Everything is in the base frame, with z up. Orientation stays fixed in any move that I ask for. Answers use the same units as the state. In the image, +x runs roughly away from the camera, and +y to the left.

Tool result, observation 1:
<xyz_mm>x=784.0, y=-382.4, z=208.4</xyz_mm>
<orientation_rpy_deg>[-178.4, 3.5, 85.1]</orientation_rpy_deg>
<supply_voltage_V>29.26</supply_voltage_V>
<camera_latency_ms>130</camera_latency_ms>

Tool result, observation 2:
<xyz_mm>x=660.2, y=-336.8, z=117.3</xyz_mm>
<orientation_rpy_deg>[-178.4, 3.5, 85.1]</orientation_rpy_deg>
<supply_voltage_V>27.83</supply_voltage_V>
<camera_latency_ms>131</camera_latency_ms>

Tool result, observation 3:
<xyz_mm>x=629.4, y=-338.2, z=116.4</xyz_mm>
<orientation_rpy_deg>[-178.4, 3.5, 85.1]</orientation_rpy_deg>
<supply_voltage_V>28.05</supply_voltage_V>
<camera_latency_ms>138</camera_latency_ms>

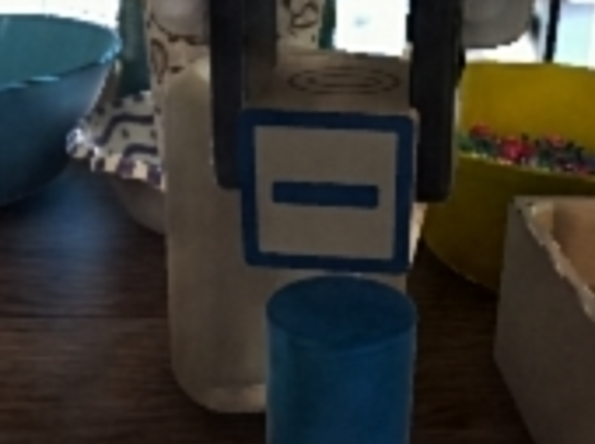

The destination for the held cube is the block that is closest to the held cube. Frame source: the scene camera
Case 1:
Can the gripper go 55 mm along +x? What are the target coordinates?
x=684.4, y=-338.2, z=116.4
